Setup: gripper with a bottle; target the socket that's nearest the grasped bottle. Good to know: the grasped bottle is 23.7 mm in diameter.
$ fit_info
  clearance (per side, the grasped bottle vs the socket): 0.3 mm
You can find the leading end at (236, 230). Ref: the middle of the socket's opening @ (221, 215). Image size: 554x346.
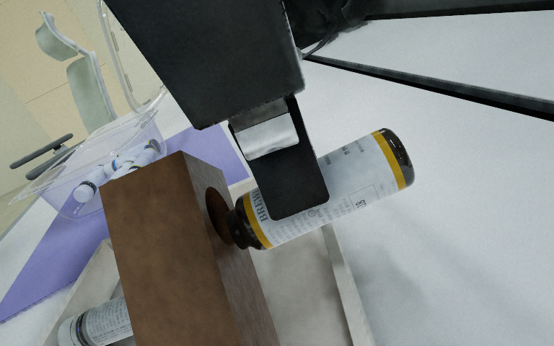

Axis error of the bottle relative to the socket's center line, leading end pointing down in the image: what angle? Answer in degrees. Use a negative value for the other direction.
3
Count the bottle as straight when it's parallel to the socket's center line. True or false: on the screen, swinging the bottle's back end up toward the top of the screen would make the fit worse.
True
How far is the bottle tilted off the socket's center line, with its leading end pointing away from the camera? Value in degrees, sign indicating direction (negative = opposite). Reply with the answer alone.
0
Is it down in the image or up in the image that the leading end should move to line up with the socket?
Up
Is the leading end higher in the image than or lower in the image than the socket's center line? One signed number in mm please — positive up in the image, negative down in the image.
-7
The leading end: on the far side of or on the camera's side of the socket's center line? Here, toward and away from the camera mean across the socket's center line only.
Far side
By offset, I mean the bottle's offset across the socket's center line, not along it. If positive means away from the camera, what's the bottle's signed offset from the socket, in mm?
+3 mm
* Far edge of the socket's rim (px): (230, 212)
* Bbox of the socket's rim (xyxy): [205, 186, 235, 246]
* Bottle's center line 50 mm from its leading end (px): (354, 176)
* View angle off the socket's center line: 71°
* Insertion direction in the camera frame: [-0.91, 0.38, 0.15]
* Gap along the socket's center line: 2 mm
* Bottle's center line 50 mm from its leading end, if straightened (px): (356, 182)
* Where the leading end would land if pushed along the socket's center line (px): (230, 232)
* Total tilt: 3°
